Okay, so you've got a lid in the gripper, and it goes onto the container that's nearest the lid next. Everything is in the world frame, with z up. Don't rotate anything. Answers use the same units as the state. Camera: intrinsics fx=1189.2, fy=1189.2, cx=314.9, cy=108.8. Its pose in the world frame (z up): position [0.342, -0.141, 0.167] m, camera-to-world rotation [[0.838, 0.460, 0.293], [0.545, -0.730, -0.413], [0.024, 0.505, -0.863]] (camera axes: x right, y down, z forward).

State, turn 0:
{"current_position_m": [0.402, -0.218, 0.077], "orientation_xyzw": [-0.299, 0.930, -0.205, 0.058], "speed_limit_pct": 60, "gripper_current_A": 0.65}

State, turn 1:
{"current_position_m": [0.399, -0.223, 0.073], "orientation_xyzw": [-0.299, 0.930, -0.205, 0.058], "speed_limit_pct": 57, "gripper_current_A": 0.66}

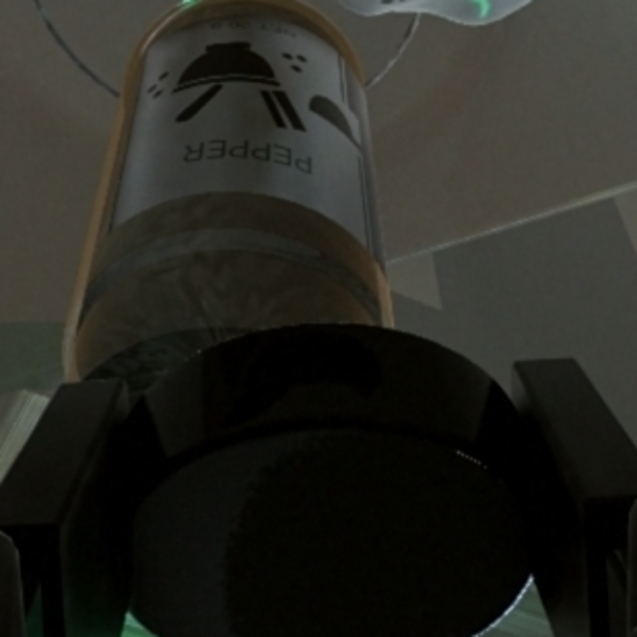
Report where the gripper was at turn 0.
[0.402, -0.218, 0.077]
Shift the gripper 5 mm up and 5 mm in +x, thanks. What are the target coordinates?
[0.404, -0.223, 0.078]
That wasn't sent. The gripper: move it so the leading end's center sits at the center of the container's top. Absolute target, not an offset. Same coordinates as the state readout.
[0.393, -0.234, 0.051]
